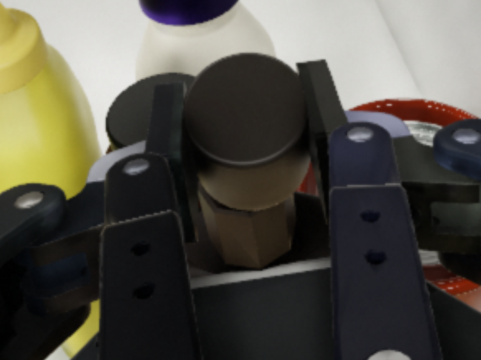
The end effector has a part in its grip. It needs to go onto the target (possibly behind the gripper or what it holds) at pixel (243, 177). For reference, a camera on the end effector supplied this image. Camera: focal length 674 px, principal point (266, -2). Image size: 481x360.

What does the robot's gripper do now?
Tilt the part's back end 16 deg to the far side, pivoting on its lower end. Shift the part 0.0034 m left. Then slide it straight on.
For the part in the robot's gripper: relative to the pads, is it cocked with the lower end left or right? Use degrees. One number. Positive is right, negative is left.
0
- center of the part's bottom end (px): (252, 153)
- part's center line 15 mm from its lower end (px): (248, 126)
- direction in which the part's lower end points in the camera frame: [0.05, 0.61, 0.79]
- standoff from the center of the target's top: 0.0090 m
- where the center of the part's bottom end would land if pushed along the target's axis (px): (256, 175)
